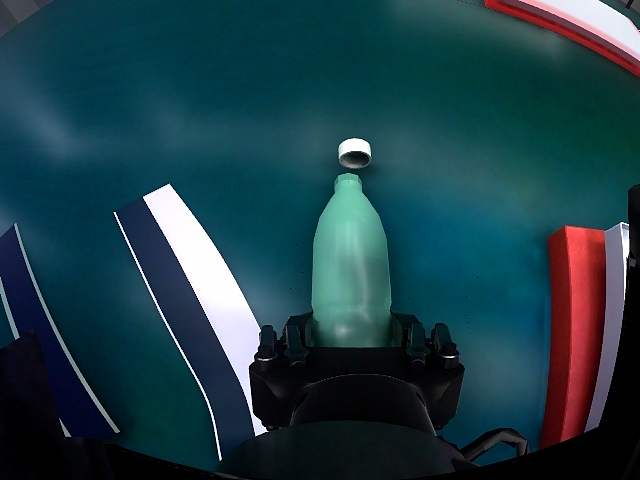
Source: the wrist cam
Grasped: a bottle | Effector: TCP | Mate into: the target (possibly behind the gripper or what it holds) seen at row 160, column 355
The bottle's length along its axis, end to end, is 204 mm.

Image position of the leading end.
[347, 181]

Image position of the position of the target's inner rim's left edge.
[340, 160]

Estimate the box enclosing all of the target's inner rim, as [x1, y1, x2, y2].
[341, 152, 369, 167]

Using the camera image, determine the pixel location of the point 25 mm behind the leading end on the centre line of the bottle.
[348, 203]

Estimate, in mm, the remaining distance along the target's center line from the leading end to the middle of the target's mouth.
18.4 mm

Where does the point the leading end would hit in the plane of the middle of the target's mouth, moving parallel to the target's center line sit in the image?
[347, 165]

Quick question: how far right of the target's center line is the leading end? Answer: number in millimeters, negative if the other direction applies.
-7.8

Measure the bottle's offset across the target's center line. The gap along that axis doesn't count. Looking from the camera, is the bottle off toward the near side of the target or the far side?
Far side

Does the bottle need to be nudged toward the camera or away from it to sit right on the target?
Toward it

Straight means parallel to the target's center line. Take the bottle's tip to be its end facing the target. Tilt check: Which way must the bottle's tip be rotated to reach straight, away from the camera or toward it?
The tip must be rotated 9° toward the camera.

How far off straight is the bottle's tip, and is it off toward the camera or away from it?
9°, away from the camera
